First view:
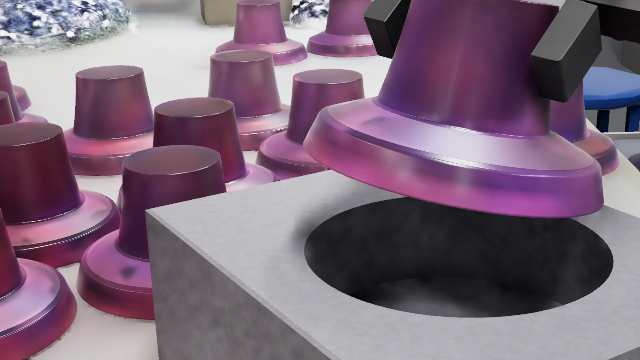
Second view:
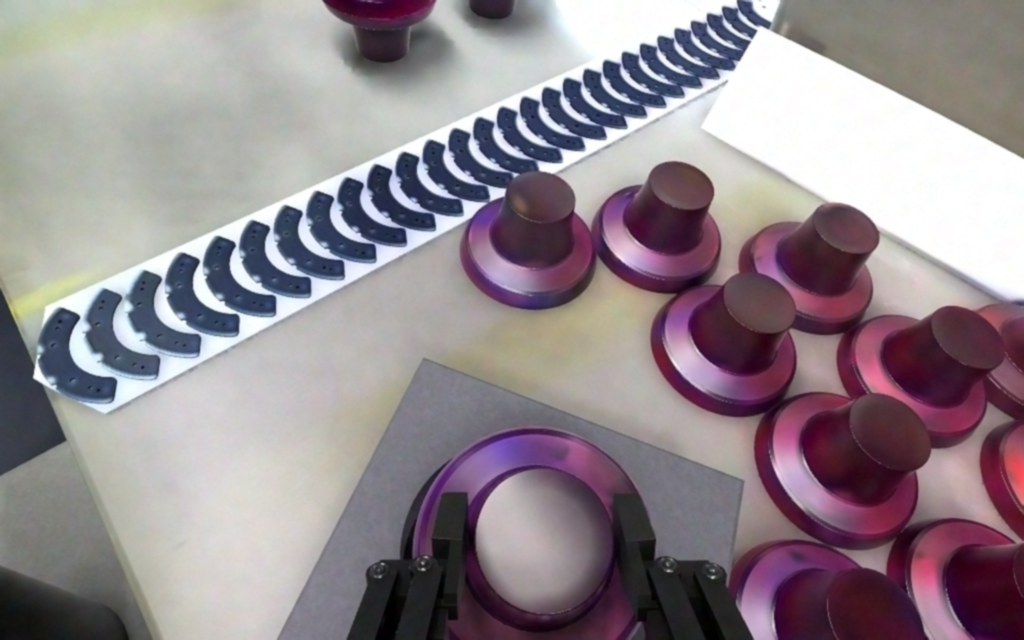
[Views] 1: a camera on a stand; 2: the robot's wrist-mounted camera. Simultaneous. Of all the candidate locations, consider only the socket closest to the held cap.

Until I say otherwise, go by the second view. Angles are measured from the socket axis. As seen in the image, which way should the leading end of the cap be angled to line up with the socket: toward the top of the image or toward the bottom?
bottom
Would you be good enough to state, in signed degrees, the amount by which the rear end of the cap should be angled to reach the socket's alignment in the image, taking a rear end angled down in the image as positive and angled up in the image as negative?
-10°
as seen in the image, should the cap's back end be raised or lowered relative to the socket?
it should be raised.
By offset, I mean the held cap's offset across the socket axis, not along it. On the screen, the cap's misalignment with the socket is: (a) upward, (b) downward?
(b) downward
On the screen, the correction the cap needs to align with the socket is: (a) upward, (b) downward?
(a) upward
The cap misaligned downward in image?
Yes
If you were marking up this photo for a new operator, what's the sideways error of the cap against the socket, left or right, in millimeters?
Right, 4.1 mm
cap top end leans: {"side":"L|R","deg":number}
{"side":"L","deg":6}
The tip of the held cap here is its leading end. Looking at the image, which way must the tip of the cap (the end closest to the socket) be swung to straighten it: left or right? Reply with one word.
left
